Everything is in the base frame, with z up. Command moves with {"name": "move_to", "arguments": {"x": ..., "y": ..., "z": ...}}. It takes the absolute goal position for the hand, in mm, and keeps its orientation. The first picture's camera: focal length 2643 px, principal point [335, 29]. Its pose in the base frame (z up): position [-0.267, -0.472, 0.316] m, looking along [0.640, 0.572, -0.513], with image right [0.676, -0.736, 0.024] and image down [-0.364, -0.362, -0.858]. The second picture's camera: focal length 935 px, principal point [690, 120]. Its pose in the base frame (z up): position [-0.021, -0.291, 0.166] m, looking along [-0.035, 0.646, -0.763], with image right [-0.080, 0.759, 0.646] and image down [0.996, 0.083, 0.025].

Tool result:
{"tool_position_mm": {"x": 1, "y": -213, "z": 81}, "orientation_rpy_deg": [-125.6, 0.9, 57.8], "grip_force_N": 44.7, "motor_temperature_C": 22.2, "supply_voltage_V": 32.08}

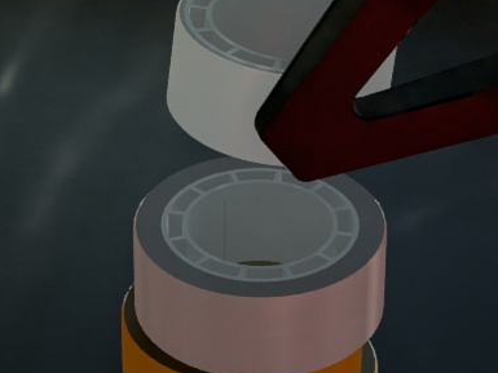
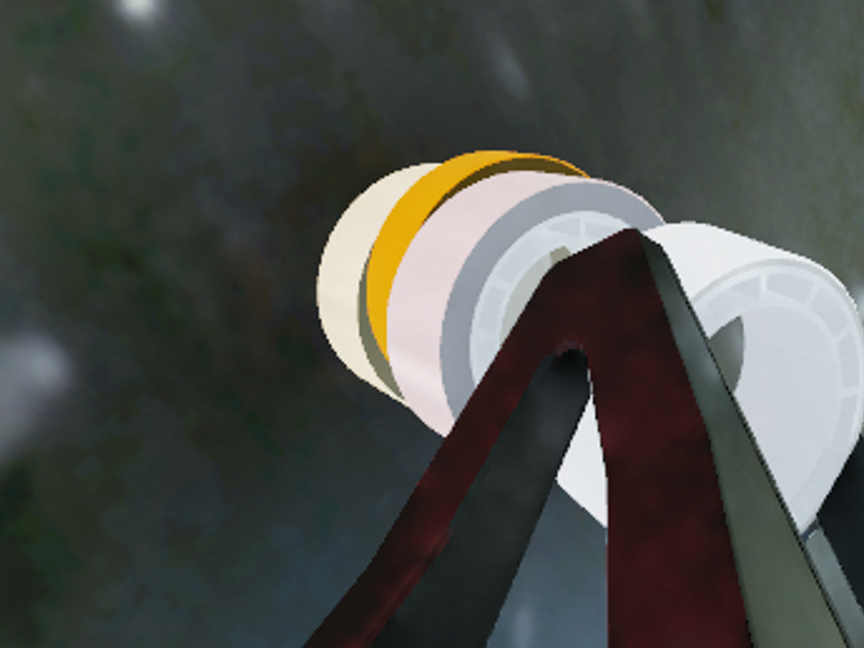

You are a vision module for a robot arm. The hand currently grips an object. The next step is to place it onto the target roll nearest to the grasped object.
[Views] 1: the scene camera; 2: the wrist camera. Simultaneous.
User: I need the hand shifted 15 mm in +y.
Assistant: {"name": "move_to", "arguments": {"x": 1, "y": -198, "z": 81}}

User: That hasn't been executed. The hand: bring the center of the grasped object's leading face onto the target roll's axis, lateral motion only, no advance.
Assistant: {"name": "move_to", "arguments": {"x": 1, "y": -210, "z": 81}}
